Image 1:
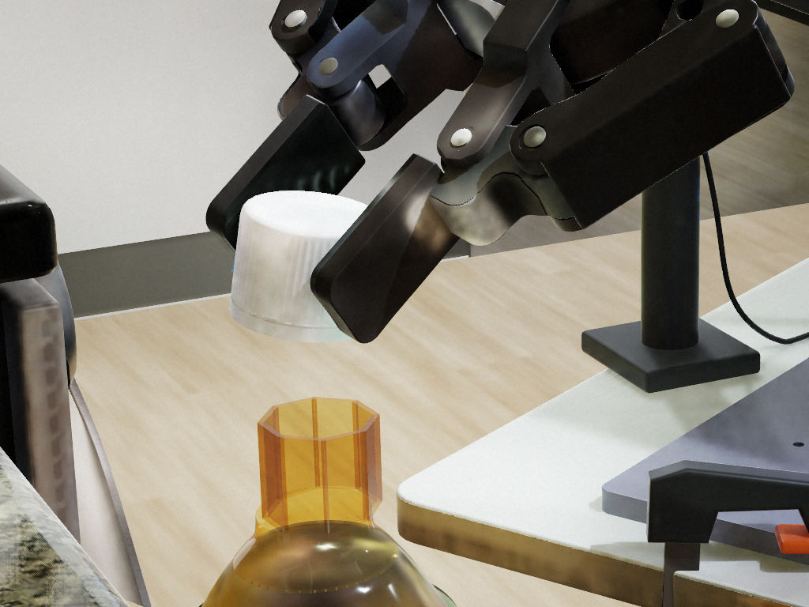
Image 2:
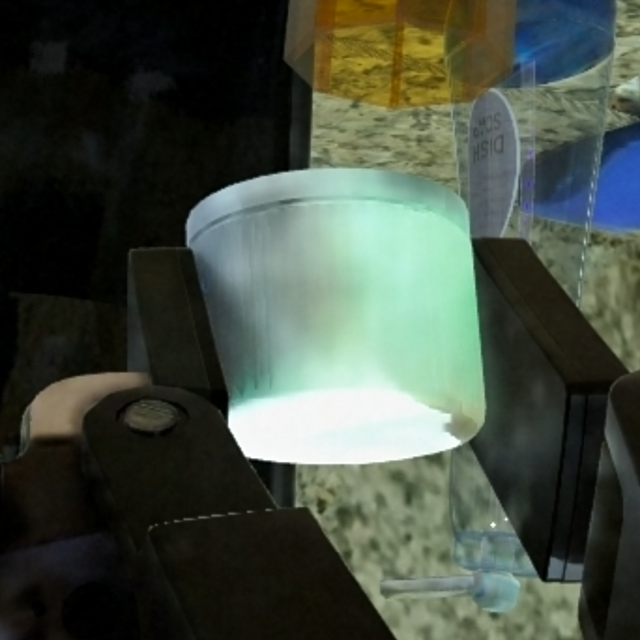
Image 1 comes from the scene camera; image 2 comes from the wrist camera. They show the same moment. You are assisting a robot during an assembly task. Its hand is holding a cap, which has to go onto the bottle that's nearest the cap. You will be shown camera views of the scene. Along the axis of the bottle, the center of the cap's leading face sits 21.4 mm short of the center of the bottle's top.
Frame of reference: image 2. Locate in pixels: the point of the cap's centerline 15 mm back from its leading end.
[329, 348]
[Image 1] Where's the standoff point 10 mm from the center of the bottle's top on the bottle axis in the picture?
[316, 375]
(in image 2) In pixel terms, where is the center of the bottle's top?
[396, 66]
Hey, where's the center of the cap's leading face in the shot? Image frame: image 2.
[324, 222]
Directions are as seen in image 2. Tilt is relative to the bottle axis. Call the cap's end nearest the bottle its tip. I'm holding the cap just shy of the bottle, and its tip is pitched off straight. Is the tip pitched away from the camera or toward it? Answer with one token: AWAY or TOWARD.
AWAY
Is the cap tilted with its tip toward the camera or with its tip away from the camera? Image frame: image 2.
It's tilted 4° with its tip away from the camera.
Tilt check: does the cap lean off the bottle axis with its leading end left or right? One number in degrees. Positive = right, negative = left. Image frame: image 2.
-7
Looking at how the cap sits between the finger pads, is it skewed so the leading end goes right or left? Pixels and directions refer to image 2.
right
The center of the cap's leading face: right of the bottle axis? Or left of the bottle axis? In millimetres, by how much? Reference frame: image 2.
6.7 mm left
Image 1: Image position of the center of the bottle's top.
[318, 418]
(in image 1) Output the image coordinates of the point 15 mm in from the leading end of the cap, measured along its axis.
[307, 252]
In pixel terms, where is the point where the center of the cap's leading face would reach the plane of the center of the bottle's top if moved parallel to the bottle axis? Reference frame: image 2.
[340, 51]
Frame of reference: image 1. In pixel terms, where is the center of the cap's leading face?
[301, 316]
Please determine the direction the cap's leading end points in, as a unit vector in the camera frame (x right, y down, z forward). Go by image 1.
[-0.11, 0.93, 0.34]
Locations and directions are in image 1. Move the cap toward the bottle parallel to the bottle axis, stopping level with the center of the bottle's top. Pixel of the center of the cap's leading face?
[305, 407]
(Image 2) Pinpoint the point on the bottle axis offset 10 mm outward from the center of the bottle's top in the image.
[390, 143]
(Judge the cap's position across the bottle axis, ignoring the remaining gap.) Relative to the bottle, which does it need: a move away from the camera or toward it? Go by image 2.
away
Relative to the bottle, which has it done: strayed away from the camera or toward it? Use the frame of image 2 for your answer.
toward
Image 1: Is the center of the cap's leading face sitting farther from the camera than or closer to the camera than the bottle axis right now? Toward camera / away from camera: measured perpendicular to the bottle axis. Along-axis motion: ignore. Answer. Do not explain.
farther
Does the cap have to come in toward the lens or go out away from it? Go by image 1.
in
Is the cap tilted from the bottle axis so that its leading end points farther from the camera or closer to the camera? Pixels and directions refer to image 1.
farther
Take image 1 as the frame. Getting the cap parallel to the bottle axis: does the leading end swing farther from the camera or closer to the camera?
closer
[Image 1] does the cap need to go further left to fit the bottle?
no
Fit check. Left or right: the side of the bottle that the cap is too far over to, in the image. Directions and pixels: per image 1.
Left
